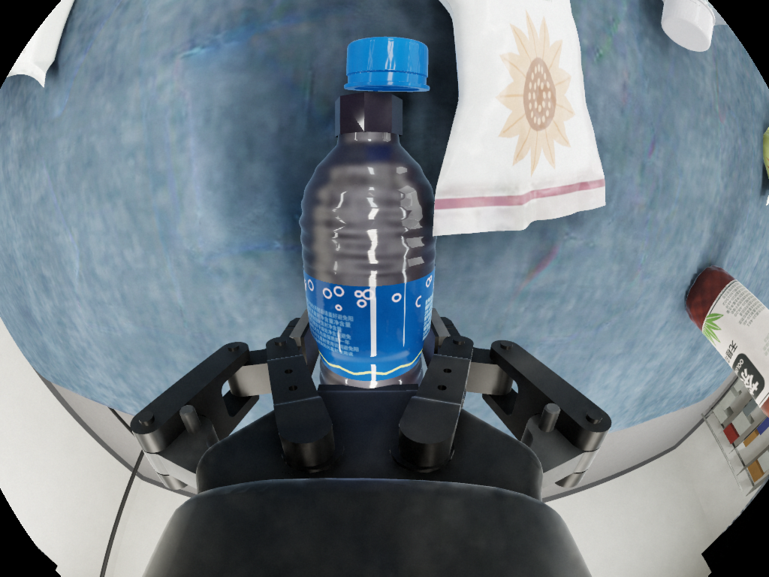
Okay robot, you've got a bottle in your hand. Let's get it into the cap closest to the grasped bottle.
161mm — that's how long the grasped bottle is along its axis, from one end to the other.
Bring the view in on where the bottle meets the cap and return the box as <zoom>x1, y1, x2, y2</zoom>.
<zoom>250, 50, 520, 320</zoom>
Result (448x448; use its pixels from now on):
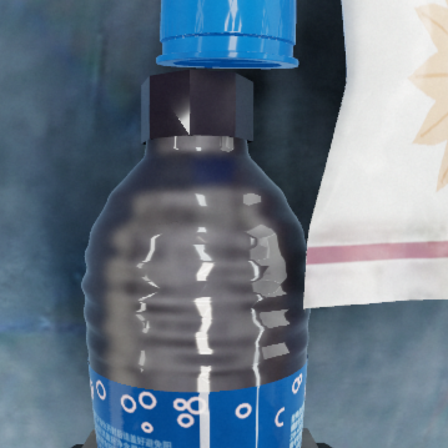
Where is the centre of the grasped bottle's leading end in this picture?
(196, 82)
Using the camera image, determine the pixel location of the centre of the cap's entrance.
(227, 63)
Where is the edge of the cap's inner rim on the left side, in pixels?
(172, 63)
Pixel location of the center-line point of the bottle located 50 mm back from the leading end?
(197, 285)
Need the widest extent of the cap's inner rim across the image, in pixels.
108 px
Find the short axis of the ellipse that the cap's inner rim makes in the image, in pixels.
8 px
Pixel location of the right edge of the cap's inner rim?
(281, 65)
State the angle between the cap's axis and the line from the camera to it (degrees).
85 deg
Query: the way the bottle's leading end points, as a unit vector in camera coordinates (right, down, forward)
[0.00, -0.92, -0.39]
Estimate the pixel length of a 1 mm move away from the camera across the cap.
0.4
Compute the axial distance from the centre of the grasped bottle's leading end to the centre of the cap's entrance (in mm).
4.7 mm
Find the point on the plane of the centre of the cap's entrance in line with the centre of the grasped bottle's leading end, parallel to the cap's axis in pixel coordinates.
(196, 63)
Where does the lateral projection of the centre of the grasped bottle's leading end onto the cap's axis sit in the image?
(226, 82)
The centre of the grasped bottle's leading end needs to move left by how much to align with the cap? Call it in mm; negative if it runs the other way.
-7.0
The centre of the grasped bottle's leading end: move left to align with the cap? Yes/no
No
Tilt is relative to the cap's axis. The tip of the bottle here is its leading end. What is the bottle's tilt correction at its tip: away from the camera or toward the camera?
The tip needs 11° toward the camera.
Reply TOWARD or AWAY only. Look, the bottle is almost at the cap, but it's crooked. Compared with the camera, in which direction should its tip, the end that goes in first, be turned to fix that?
TOWARD
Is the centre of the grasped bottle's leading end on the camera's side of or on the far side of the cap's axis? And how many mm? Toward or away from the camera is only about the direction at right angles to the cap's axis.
Can't tell exactly from this view: probably between 8.0 mm to the camera's side and 7.0 mm to the far side. I'd look again from closer, or from another side.
